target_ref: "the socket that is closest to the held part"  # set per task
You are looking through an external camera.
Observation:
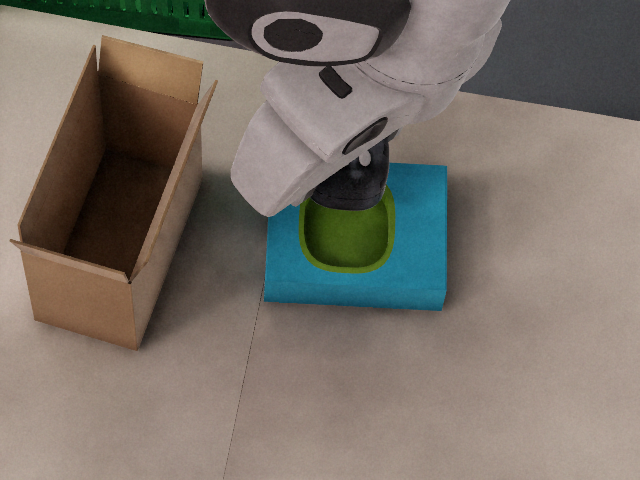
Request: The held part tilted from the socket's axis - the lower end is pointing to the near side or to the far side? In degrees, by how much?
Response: 9.8° to the near side
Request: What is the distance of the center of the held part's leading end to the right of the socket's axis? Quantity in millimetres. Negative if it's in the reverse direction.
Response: -6.1
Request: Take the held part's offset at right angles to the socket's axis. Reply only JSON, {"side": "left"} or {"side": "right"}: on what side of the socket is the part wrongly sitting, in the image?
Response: {"side": "left"}
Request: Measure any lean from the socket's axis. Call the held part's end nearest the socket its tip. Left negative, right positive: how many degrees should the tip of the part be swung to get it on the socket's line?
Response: 2.4°
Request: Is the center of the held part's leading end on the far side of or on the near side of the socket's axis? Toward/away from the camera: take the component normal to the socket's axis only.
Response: Far side
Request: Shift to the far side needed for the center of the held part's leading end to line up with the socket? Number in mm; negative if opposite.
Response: -20.3
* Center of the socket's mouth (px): (347, 221)
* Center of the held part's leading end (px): (344, 172)
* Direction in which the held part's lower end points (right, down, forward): [-0.11, 0.60, 0.79]
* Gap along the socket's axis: 29.0 mm
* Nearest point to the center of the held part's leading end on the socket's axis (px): (349, 200)
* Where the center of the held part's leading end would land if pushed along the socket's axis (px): (341, 193)
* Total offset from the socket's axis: 21.2 mm
